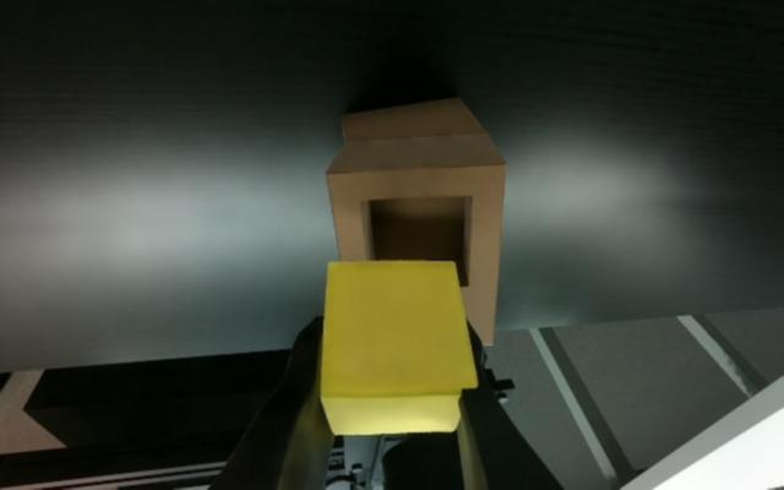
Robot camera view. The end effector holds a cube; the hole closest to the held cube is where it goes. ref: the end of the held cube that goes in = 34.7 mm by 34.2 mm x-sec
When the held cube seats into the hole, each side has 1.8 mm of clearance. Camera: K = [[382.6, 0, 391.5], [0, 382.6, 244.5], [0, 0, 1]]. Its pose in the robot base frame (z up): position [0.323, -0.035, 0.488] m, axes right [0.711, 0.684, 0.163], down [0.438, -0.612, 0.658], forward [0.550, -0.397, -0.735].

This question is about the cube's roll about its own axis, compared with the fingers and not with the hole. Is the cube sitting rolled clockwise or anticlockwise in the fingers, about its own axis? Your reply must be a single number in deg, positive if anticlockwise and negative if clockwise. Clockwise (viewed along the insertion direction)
-5
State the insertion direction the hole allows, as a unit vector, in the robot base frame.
[0.30, 0.00, -0.95]
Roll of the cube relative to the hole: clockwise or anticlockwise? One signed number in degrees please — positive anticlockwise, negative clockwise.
-6
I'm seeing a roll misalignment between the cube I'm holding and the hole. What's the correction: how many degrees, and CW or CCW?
6° CCW
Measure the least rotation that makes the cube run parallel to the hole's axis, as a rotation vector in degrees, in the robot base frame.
[-12, -19, -4]
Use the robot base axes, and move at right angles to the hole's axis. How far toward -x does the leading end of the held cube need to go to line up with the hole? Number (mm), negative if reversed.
-5.0
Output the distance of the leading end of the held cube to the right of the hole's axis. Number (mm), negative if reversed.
-7.8
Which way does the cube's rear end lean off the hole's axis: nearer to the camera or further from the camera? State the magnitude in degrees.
22° further
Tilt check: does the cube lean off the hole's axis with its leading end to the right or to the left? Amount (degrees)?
5° left
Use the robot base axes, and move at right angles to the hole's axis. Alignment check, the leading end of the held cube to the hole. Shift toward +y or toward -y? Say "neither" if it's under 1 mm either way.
+y
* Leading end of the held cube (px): (390, 293)
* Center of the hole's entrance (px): (417, 245)
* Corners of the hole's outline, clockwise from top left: (358, 199), (472, 194), (469, 287), (370, 289)
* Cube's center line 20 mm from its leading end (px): (392, 357)
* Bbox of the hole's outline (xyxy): [358, 194, 472, 289]
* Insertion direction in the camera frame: [0.06, -0.49, 0.87]
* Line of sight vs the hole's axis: 30°
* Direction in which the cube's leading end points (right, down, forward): [-0.02, -0.78, 0.62]
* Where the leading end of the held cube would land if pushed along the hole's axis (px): (395, 247)
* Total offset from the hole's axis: 7.9 mm
